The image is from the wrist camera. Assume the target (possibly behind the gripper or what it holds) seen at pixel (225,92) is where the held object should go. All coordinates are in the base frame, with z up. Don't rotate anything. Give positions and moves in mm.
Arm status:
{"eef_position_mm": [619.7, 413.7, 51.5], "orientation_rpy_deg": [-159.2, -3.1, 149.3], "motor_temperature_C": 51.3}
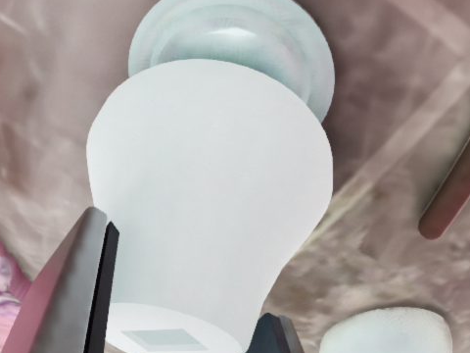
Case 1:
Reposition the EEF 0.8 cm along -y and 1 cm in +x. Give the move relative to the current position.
[10.0, -8.0, 0.0]

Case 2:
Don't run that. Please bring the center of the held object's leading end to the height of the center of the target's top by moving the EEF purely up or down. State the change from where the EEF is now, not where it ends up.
[0.0, 0.0, -4.9]
